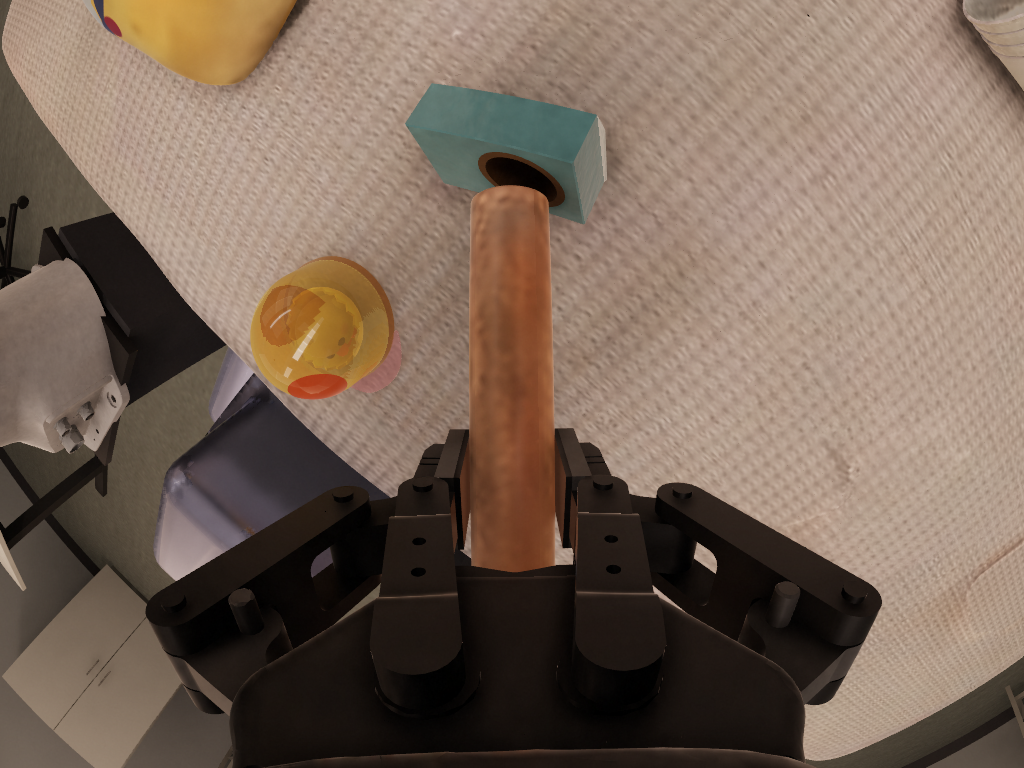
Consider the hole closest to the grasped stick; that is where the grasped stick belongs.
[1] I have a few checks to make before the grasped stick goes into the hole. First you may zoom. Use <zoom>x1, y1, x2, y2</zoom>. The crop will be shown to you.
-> <zoom>250, 100, 660, 510</zoom>
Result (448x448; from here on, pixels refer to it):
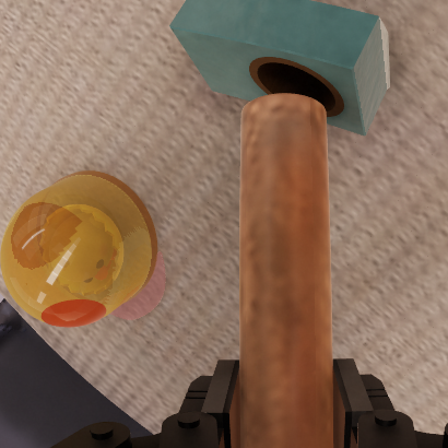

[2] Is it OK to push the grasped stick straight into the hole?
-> No. Swing the grasped stick's tail end 24° left and 7° farther from the camera, pivoting on its leading end. Then slide it straight in.

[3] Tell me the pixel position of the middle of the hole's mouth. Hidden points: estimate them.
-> (295, 88)

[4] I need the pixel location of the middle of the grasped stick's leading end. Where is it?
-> (283, 112)

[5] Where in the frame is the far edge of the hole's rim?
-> (288, 103)

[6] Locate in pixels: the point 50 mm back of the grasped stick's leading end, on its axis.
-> (285, 270)

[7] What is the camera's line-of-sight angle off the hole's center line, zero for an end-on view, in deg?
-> 65°

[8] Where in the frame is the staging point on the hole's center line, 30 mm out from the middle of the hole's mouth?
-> (254, 169)

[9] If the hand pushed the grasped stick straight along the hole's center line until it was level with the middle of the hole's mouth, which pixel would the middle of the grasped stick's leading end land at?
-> (295, 88)
